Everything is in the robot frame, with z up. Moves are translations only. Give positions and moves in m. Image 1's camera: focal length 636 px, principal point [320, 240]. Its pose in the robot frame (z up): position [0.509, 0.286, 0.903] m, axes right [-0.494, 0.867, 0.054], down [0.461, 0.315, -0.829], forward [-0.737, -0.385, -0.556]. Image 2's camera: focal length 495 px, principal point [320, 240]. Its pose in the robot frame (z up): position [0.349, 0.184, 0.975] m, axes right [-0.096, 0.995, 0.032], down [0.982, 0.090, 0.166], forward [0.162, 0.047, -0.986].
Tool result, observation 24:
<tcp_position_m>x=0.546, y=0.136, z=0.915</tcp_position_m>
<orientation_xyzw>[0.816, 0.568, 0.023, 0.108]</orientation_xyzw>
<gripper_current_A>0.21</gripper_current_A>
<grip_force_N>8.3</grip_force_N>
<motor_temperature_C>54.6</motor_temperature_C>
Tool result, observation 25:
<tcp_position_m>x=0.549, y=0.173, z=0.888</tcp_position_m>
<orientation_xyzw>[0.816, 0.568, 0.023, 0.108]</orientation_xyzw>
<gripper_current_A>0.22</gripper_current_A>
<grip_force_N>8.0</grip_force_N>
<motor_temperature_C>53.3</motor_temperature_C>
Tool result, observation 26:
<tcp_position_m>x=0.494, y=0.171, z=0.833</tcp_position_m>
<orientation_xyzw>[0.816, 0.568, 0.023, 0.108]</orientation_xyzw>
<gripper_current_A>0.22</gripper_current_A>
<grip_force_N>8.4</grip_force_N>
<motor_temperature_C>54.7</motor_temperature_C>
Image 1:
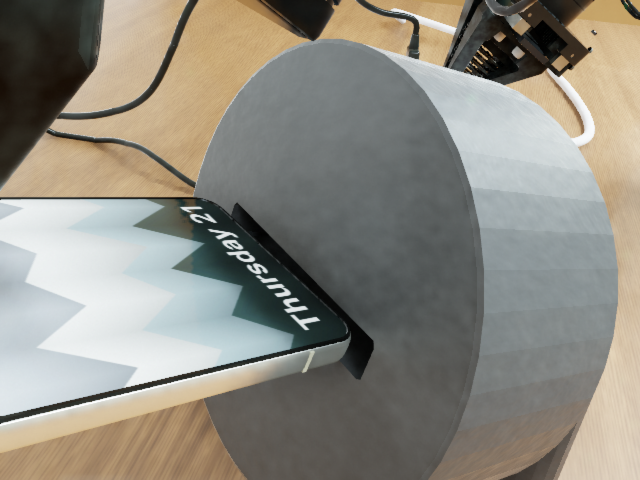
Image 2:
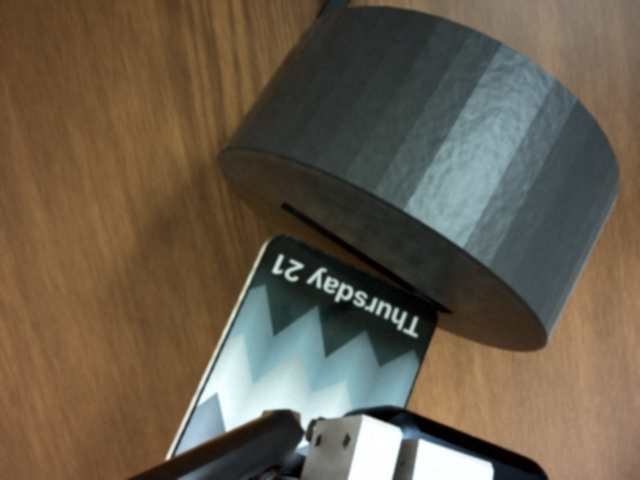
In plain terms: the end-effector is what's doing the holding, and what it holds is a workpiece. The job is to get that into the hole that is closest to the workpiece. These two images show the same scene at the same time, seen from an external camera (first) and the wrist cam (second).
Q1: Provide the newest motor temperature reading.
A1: 54.7 C
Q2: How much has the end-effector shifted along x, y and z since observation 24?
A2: x=-0.052, y=0.035, z=-0.082
